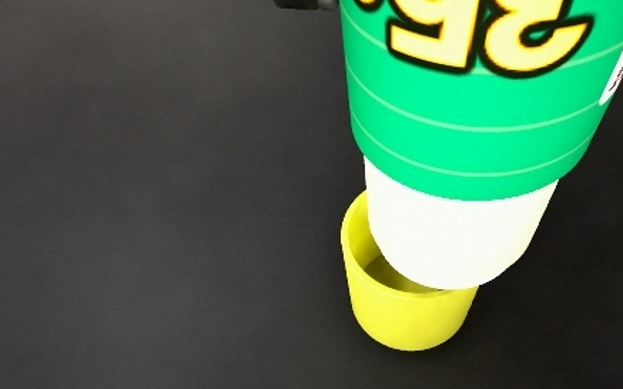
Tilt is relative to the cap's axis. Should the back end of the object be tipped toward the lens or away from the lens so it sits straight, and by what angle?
Toward the lens, 2°
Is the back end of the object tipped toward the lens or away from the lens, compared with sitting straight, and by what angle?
Away from the lens, 2°
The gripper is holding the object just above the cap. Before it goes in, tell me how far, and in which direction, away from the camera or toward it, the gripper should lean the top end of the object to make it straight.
2 degrees, toward the camera
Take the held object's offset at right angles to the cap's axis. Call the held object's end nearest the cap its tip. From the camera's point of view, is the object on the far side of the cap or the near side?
The near side
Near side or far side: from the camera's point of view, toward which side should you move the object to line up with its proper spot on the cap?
Far side
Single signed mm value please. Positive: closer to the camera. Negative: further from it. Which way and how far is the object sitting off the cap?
5.1
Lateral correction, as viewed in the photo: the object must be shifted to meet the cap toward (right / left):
Left
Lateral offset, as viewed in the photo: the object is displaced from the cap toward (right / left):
Right
